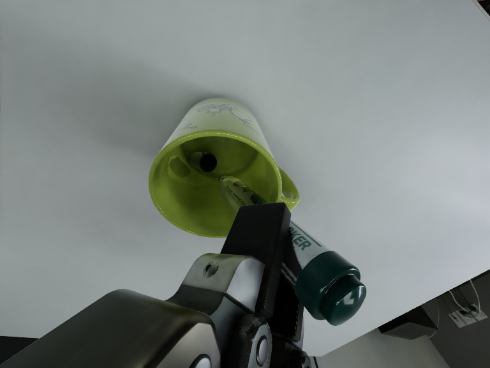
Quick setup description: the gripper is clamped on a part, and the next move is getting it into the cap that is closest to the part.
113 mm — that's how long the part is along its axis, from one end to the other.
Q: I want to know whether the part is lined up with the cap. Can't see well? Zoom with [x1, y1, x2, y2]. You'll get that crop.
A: [150, 130, 250, 230]
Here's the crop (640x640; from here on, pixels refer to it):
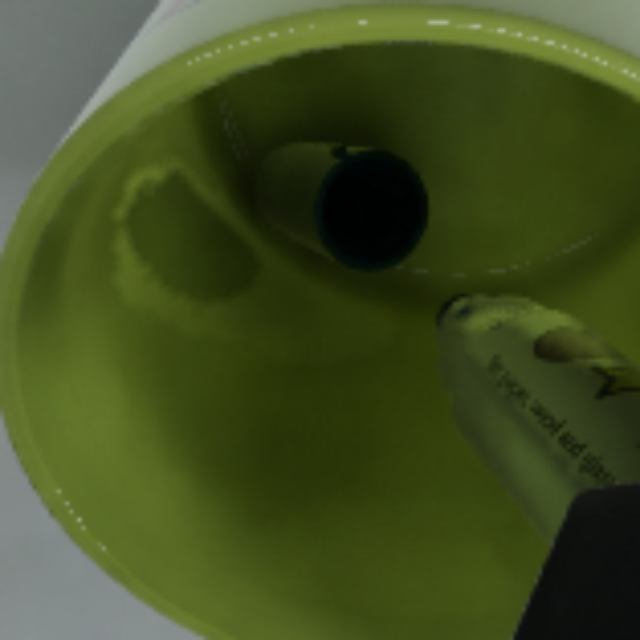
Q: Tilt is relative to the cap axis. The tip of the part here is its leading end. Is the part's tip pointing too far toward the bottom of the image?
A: No
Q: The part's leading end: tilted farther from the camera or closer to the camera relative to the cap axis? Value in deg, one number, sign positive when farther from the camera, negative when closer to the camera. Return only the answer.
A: 5
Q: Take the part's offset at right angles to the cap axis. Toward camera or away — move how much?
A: 2.3 mm away from the camera.
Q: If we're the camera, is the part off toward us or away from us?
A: toward us
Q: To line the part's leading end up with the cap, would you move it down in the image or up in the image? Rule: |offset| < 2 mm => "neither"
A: up
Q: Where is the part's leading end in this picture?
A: (453, 311)
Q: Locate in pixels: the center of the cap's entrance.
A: (373, 211)
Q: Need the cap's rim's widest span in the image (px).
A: 105 px
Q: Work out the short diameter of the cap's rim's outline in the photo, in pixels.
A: 97 px
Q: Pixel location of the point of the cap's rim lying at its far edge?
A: (418, 227)
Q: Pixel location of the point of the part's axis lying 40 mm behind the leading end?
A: (591, 447)
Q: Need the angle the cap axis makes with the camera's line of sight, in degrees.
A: 25 degrees
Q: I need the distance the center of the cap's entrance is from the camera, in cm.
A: 18.1 cm
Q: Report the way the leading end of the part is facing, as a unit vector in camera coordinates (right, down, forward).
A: [-0.42, -0.34, 0.84]
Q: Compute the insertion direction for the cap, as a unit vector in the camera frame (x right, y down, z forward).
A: [-0.56, -0.21, 0.80]
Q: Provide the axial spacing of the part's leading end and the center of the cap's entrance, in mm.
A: 35.7 mm
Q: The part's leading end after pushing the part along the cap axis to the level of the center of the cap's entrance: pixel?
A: (338, 264)
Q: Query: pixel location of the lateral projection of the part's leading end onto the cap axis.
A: (493, 247)
